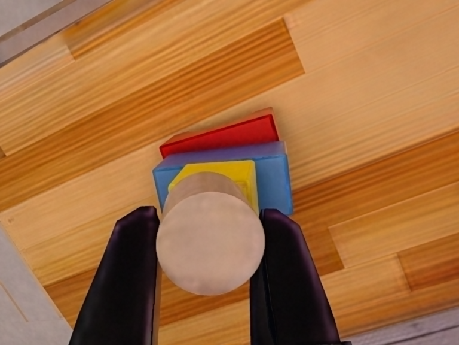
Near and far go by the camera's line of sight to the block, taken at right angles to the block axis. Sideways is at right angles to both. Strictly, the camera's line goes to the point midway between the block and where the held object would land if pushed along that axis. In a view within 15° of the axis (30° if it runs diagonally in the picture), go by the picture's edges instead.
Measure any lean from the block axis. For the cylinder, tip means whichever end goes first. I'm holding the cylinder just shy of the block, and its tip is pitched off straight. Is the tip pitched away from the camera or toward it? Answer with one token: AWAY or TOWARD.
AWAY

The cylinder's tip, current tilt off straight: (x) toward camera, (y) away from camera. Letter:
y

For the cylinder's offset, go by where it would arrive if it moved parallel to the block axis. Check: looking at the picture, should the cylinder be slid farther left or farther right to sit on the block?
Farther right

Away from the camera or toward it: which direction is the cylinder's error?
Toward the camera.

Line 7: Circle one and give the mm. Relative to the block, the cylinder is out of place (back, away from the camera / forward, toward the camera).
Forward, toward the camera, 6 mm

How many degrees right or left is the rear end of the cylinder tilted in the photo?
10° right.
